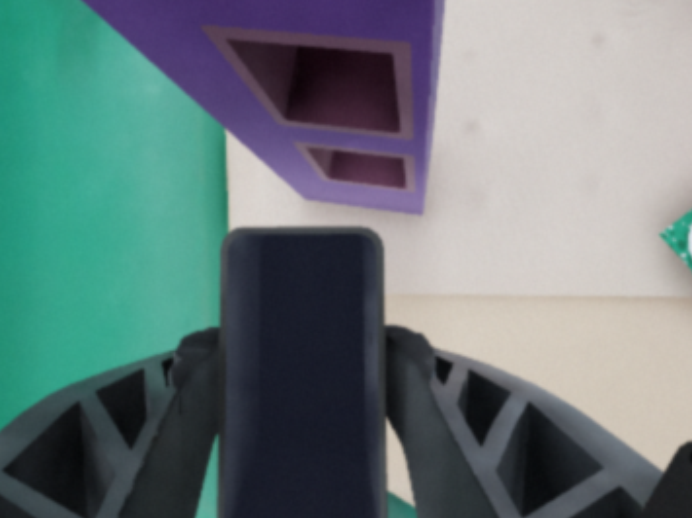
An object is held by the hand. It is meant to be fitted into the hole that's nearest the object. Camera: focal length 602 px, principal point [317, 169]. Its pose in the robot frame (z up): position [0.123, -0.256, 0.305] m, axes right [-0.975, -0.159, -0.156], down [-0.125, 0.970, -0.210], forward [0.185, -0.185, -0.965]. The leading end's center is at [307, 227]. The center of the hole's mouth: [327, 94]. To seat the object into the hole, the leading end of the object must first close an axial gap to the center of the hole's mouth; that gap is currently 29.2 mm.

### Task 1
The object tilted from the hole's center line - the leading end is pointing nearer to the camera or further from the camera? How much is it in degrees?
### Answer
nearer, 5 deg
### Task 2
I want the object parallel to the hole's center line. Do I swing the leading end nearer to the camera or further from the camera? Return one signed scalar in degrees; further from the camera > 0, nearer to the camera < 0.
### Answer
5
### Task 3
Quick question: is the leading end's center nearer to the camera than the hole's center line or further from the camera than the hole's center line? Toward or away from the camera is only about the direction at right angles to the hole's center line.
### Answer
further
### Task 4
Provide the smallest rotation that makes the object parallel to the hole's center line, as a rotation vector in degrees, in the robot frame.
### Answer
[6, 0, -8]
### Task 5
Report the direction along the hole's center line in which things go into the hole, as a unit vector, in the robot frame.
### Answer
[0.00, -1.00, 0.00]
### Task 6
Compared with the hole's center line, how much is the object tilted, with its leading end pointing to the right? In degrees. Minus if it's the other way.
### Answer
-9
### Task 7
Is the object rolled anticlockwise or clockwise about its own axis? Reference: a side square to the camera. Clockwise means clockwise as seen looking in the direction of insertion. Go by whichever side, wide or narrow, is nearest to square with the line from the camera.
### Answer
anticlockwise
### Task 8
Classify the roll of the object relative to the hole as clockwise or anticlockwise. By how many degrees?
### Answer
clockwise, 8 deg
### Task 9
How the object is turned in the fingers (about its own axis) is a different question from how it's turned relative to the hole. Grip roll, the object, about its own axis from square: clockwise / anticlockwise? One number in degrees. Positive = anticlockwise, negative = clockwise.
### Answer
1
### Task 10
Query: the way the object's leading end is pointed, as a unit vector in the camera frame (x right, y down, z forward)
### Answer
[0.00, -0.99, 0.10]
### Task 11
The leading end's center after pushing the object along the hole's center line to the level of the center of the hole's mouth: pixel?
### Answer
[328, 98]
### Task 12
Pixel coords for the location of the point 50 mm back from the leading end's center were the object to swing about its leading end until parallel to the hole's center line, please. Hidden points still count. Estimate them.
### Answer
[267, 473]
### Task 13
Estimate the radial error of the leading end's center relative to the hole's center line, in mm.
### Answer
3 mm
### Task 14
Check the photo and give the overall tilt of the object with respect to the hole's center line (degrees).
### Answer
11 deg
